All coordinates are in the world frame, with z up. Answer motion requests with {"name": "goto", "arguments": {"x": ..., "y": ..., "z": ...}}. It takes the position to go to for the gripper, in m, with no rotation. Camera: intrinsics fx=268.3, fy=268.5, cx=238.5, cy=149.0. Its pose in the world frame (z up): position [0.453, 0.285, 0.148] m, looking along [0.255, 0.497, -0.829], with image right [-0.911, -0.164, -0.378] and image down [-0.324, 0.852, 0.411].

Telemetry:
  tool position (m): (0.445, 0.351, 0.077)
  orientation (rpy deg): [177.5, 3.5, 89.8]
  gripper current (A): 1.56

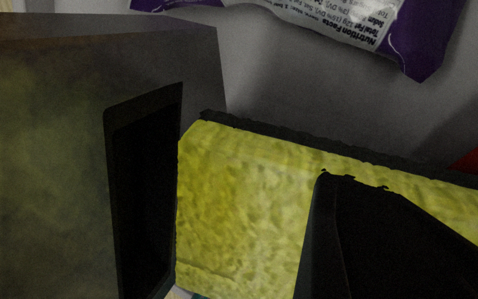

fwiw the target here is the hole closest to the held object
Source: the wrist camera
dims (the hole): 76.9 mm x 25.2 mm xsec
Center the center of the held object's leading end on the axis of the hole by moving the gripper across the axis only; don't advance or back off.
{"name": "goto", "arguments": {"x": 0.445, "y": 0.351, "z": 0.090}}

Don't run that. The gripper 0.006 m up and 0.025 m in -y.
{"name": "goto", "arguments": {"x": 0.445, "y": 0.326, "z": 0.083}}
